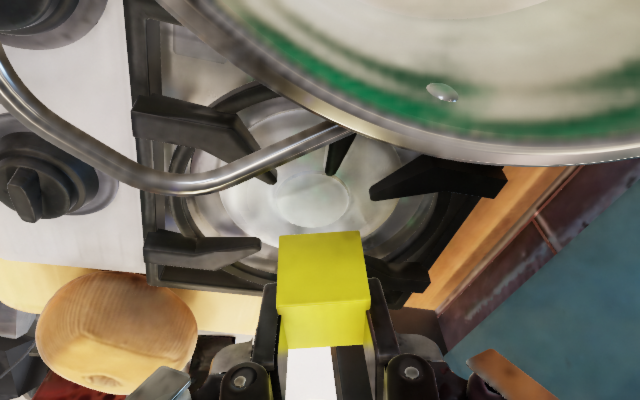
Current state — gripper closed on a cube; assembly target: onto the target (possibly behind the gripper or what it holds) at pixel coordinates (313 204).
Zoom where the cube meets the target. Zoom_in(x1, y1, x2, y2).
zoom_in(220, 100, 490, 370)
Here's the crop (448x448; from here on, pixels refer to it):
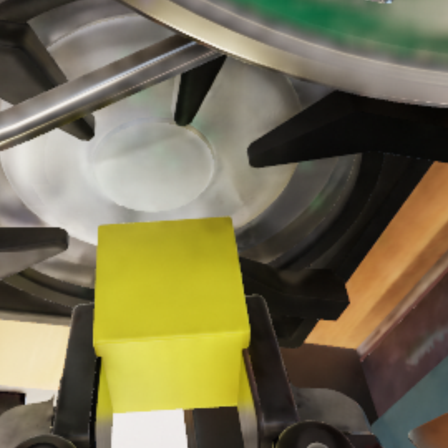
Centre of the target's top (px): (154, 174)
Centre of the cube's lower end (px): (167, 260)
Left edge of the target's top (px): (95, 178)
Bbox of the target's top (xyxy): [95, 128, 212, 214]
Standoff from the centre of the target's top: 22 mm
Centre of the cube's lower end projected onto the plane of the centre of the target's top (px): (162, 193)
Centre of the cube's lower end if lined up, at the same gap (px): (159, 241)

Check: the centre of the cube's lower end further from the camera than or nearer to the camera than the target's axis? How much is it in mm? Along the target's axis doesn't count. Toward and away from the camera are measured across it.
7 mm further

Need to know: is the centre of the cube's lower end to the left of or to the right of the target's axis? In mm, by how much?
2 mm right

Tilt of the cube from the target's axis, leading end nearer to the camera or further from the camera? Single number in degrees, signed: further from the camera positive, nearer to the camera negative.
-1

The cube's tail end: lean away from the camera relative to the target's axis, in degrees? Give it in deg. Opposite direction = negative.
1

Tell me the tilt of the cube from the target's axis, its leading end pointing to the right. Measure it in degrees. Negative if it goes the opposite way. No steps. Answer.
1
